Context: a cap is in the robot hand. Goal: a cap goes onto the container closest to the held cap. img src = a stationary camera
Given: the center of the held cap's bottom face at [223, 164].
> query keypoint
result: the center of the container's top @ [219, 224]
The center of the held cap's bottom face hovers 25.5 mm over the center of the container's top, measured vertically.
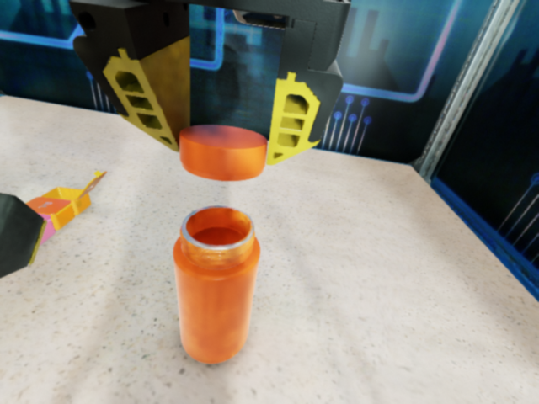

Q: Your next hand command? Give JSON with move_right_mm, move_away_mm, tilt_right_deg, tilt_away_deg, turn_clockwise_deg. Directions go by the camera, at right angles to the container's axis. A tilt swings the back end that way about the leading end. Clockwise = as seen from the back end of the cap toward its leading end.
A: {"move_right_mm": -1.5, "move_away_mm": -27.8, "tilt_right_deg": -1, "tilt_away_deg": -2, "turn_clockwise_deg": 0}
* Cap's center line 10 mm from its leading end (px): [224, 148]
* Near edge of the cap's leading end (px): [223, 181]
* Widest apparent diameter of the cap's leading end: 83 px
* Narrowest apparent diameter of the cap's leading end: 29 px
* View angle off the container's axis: 53.3°
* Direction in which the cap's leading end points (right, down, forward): [-0.14, 0.87, 0.48]
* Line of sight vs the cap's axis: 69.0°
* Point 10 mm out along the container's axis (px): [219, 209]
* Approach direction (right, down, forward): [-0.13, 0.85, 0.51]
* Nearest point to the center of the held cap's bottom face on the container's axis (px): [220, 185]
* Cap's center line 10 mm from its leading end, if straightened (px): [224, 148]
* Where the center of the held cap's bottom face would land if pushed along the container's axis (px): [222, 199]
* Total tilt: 2.3°
